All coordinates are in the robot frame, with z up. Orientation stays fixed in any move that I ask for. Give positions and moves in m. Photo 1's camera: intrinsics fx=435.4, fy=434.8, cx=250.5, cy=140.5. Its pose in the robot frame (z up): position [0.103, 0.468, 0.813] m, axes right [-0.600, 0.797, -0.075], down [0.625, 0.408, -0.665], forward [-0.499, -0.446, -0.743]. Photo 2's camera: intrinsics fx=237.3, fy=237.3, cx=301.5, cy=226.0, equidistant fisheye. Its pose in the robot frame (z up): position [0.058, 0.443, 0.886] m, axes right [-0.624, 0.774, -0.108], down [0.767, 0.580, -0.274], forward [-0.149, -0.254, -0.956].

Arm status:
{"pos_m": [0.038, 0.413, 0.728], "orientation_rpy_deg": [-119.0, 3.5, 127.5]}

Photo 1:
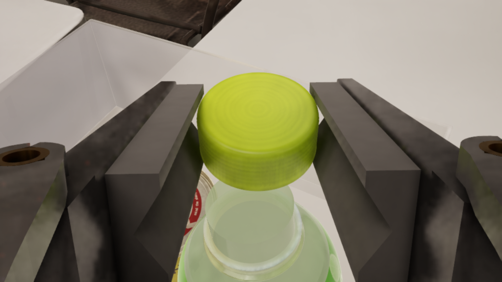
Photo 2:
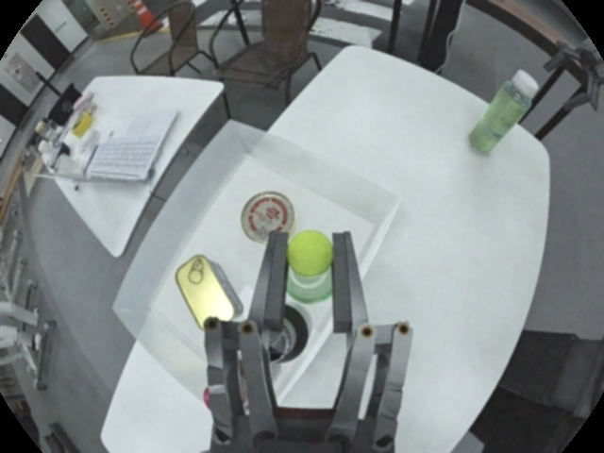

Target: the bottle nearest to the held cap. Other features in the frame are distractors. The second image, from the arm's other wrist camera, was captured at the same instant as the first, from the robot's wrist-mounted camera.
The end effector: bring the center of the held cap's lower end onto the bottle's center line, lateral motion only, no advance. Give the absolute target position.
[0.045, 0.414, 0.728]
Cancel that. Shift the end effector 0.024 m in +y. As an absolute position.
[0.038, 0.437, 0.728]
